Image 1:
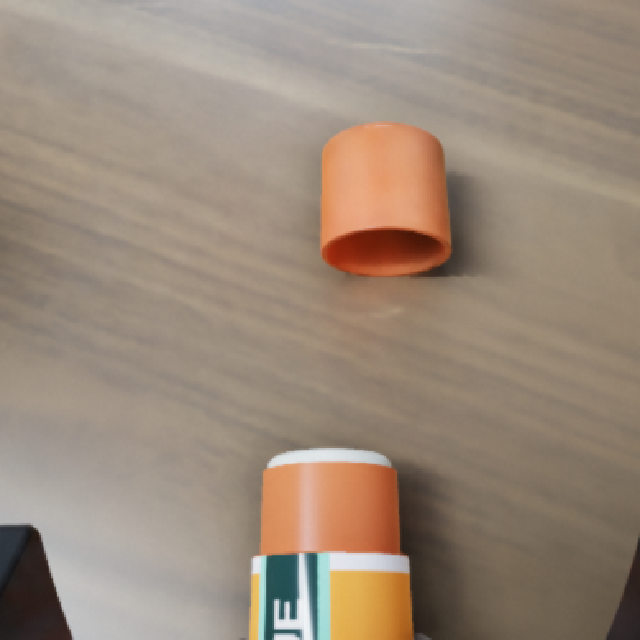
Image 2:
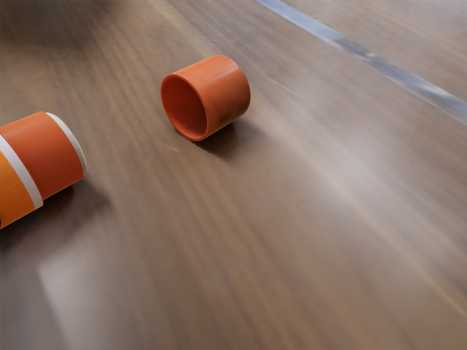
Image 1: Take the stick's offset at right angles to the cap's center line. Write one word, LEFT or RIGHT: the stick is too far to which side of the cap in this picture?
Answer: LEFT
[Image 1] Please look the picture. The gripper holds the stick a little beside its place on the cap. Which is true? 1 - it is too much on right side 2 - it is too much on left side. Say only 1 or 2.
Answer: 2
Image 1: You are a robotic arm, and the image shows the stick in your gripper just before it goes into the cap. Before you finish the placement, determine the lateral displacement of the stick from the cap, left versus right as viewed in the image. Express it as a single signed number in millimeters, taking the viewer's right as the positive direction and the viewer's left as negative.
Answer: -11.7 mm
